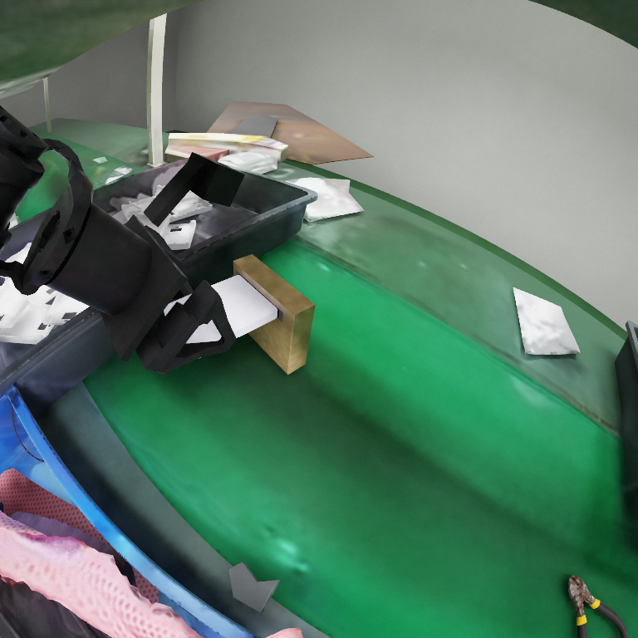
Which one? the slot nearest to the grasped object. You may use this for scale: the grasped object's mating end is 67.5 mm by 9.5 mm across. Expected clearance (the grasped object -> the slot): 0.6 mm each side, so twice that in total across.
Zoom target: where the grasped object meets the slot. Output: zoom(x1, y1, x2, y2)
zoom(200, 250, 300, 350)
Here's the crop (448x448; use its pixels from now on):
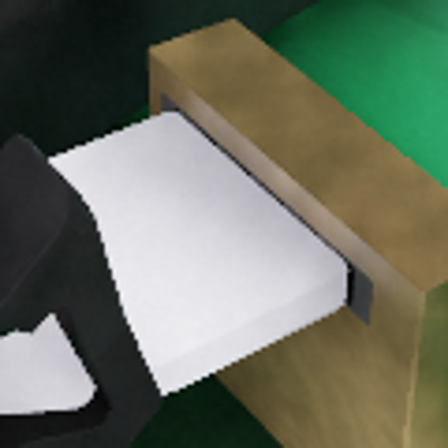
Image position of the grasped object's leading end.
(258, 199)
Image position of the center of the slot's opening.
(257, 201)
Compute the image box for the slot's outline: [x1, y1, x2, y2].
[174, 105, 354, 307]
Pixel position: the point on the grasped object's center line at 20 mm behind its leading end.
(181, 233)
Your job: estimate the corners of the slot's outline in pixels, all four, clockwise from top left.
(174, 105), (354, 268), (352, 307), (175, 143)
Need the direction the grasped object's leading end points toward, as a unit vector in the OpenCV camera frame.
[0.72, -0.40, 0.57]
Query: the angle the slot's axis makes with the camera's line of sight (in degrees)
63
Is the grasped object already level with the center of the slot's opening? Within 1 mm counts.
Yes
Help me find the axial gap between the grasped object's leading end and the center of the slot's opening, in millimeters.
0.7
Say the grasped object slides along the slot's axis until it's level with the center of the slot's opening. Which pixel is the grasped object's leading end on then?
(260, 198)
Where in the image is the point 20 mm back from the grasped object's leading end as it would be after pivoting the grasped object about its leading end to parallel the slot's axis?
(180, 232)
